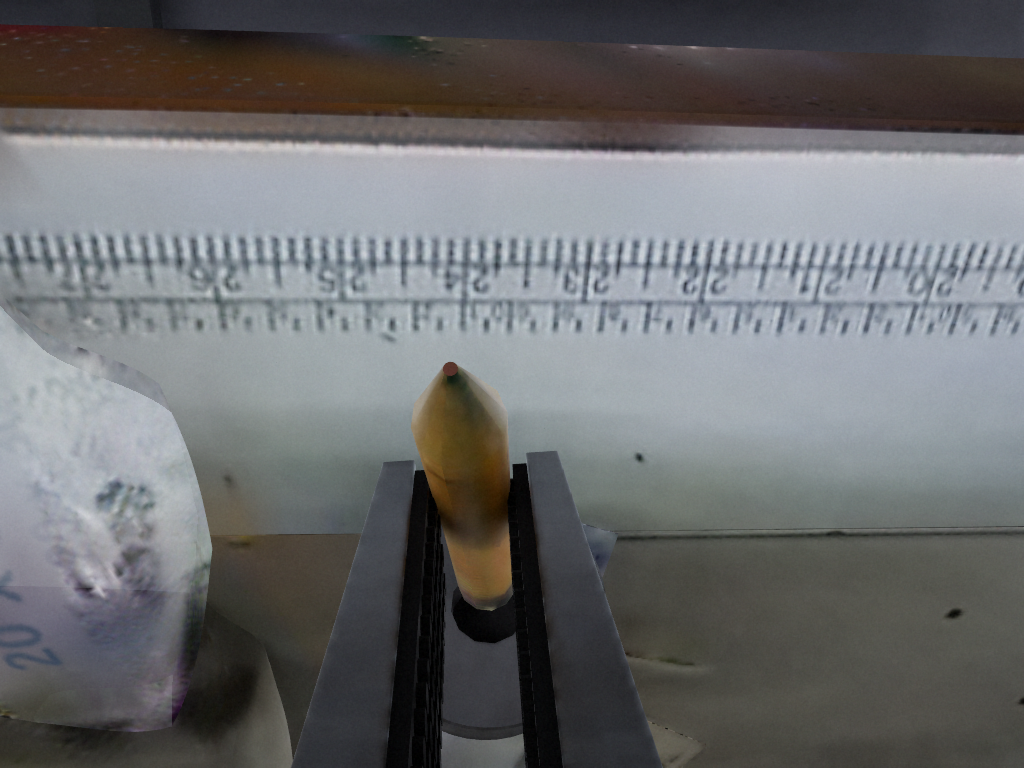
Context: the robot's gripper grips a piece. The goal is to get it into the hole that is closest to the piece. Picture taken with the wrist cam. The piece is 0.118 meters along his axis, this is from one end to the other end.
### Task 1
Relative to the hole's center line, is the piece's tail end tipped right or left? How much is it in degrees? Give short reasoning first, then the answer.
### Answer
Leading end at [487, 582]
50 mm back along its center line: [477, 527]
If it were straight, that would be at [496, 507]
The difference has a component of 17.9 px left
At about 6.4 px/mm, that's 17.9 / 6.4 = 2.8 mm
Its tail end leans asin(2.8 / 50) = 3° that way, so its leading end points right
Answer: Left, 3°
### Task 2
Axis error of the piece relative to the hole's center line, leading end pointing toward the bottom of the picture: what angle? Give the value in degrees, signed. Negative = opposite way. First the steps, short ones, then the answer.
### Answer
Leading end at [487, 582]
50 mm back along its center line: [477, 527]
If it were straight, that would be at [496, 507]
The difference has a component of 19.9 px toward the bottom of the picture
At about 6.18 px/mm, that's 19.9 / 6.18 = 3.2 mm
Its tail end leans asin(3.2 / 50) = 4° that way, so its leading end points toward the top of the picture
Answer: -4
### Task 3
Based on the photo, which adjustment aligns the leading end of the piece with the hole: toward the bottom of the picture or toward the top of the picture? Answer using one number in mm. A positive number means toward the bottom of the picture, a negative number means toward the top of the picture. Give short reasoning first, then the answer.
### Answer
Leading end at [487, 582], hole at [488, 605]
Gap along the axis ≈ 10.4 mm
Pushed straight in, it lands at [486, 593]
Its miss has a component of 11.4 px toward the top of the picture
Scale that way ≈ 4.78 px/mm
Offset = 11.4 / 4.78 = 2.4 mm
Answer: +2.4
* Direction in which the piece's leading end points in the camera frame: [0.01, 0.35, 0.94]
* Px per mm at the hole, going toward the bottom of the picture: 4.8
